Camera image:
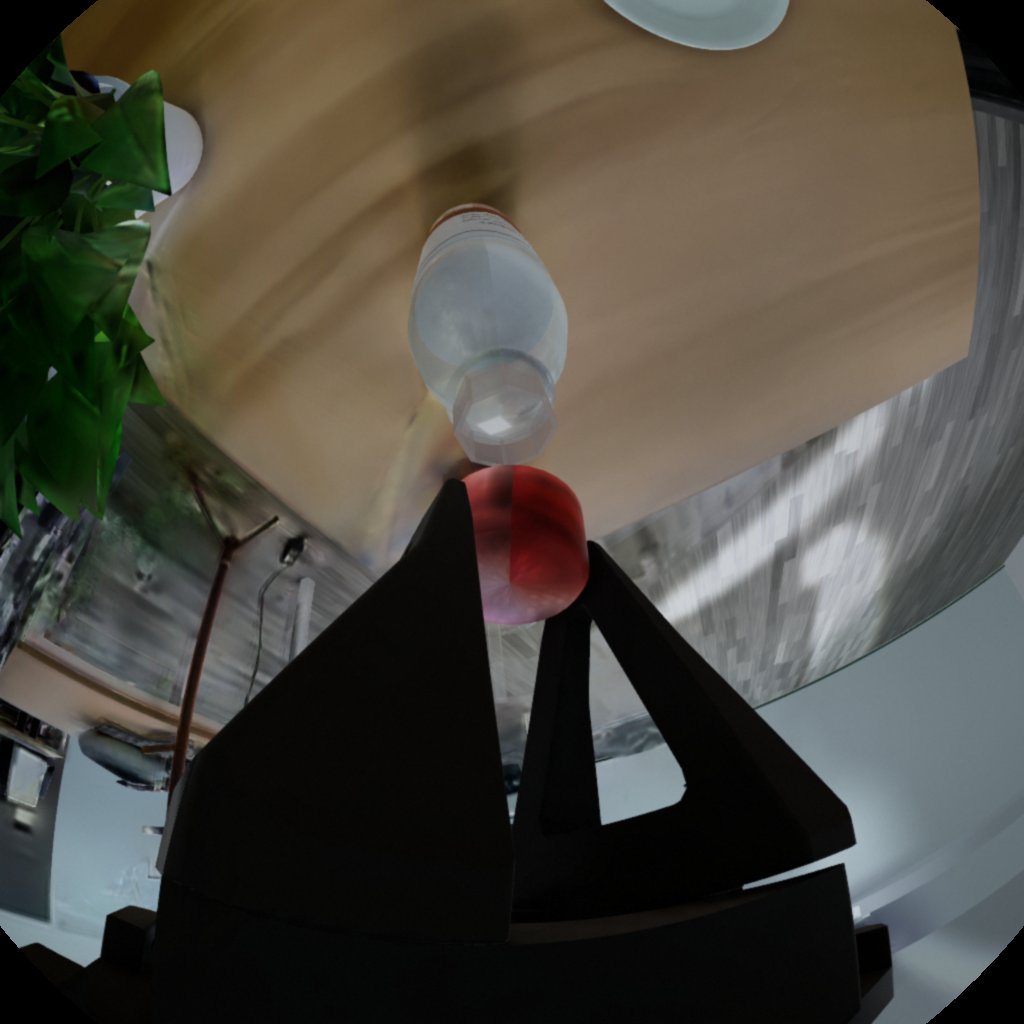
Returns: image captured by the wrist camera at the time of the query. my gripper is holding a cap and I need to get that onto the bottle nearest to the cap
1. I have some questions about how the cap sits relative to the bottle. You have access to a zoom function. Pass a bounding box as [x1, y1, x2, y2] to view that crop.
[320, 310, 690, 680]
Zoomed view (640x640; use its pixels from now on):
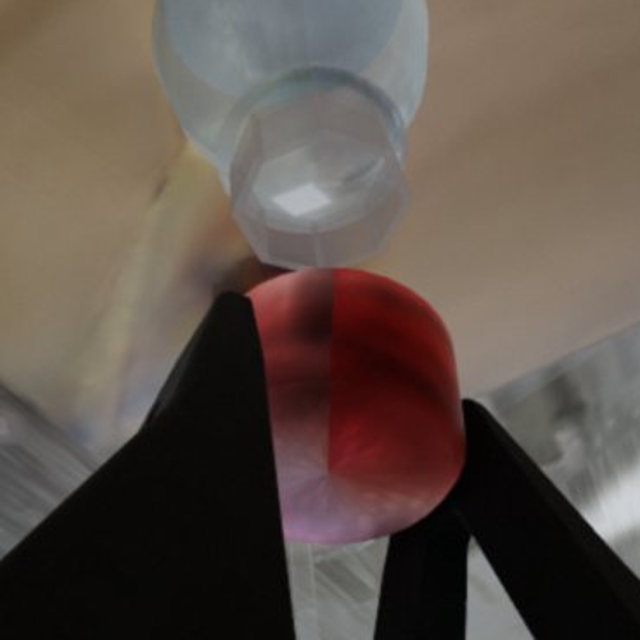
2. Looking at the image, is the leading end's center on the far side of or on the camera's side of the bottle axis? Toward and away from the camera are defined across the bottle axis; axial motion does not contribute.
far side
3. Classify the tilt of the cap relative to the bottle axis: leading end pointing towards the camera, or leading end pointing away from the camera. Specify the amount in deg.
away, 5°
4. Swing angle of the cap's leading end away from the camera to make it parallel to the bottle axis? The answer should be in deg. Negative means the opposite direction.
-5
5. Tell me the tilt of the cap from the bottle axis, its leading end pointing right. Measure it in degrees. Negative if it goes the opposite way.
7
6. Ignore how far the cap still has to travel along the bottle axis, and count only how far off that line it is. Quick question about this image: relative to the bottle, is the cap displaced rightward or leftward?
It's displaced leftward.
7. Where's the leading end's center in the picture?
(332, 369)
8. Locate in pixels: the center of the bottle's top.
(322, 207)
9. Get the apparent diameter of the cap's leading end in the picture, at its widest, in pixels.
245 px
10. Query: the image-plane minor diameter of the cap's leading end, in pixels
182 px
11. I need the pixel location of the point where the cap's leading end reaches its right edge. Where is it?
(458, 358)
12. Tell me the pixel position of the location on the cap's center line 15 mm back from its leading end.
(330, 459)
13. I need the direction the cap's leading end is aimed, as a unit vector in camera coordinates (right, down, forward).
[0.02, -0.67, 0.74]
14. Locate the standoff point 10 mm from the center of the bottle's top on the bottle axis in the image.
(330, 249)
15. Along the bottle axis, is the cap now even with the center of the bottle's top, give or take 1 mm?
no
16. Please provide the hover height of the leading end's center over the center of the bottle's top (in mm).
27 mm
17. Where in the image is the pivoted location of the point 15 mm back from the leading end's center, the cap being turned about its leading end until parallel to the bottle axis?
(347, 464)
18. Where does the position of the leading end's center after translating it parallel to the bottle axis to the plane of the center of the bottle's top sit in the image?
(310, 240)
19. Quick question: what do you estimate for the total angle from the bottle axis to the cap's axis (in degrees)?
9°
